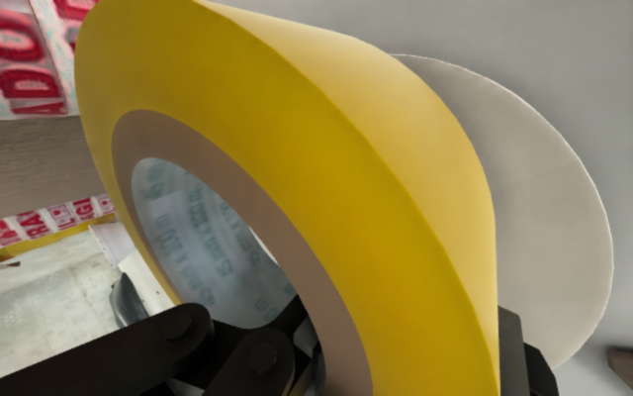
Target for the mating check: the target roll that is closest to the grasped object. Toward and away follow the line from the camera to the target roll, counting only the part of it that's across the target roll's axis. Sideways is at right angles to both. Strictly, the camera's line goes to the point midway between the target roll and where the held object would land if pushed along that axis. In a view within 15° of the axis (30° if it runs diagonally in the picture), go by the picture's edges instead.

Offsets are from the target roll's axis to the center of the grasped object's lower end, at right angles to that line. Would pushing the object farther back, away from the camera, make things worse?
Yes

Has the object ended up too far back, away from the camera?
Yes

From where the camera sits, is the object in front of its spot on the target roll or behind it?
behind

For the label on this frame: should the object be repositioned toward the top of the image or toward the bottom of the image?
Bottom

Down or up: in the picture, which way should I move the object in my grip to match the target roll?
down

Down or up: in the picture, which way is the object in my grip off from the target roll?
up

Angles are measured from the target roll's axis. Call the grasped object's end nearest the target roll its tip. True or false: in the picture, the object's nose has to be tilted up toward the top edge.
False

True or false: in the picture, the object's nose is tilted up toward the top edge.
True

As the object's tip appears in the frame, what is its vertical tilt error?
Tip tilted up
